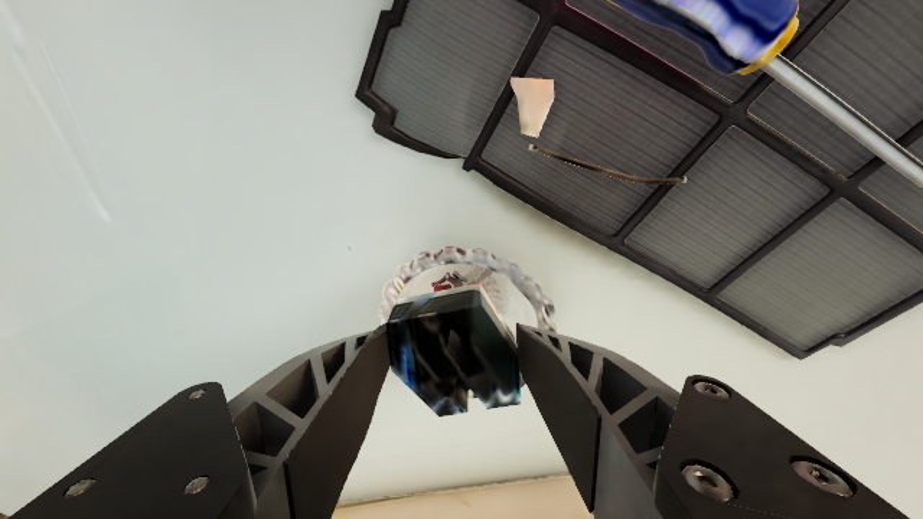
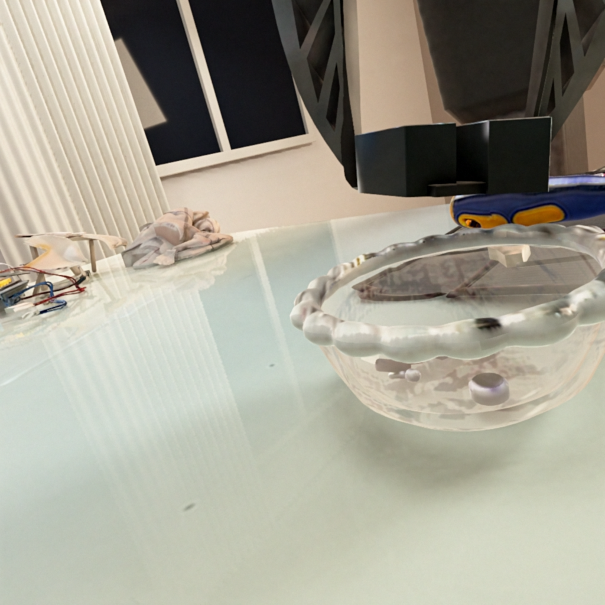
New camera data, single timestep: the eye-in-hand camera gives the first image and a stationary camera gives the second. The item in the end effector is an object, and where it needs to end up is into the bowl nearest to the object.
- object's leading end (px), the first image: [457, 339]
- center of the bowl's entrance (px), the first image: [463, 334]
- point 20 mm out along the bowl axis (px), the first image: [456, 364]
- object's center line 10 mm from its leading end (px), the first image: [458, 355]
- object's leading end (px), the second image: [439, 190]
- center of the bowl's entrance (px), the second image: [447, 267]
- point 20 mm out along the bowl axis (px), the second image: [435, 195]
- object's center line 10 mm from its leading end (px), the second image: [440, 154]
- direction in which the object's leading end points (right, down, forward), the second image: [0.05, 0.96, 0.29]
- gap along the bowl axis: 19.6 mm
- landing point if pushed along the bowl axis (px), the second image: [449, 254]
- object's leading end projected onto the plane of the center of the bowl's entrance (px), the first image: [464, 311]
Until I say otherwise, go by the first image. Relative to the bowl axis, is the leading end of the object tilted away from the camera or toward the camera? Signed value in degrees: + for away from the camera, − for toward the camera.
6
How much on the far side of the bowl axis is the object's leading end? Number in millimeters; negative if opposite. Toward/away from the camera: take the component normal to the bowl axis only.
-13.3
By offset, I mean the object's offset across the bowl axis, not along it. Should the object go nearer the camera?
No
